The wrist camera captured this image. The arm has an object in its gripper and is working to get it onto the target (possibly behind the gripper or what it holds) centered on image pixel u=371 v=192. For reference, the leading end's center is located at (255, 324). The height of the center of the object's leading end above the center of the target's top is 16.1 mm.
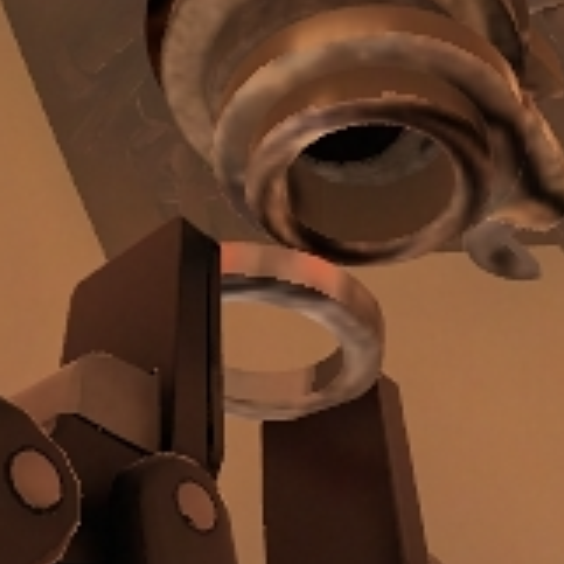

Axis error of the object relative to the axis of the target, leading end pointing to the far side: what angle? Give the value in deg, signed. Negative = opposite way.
-1
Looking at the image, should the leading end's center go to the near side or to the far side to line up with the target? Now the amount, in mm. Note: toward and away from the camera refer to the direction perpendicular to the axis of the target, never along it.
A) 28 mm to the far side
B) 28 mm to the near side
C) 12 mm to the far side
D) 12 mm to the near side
D
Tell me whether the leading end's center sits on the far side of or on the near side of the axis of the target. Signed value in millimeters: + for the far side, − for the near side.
12
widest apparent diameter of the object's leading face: 255 px
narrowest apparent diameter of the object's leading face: 145 px
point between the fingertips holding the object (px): (240, 332)
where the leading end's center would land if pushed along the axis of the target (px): (265, 239)
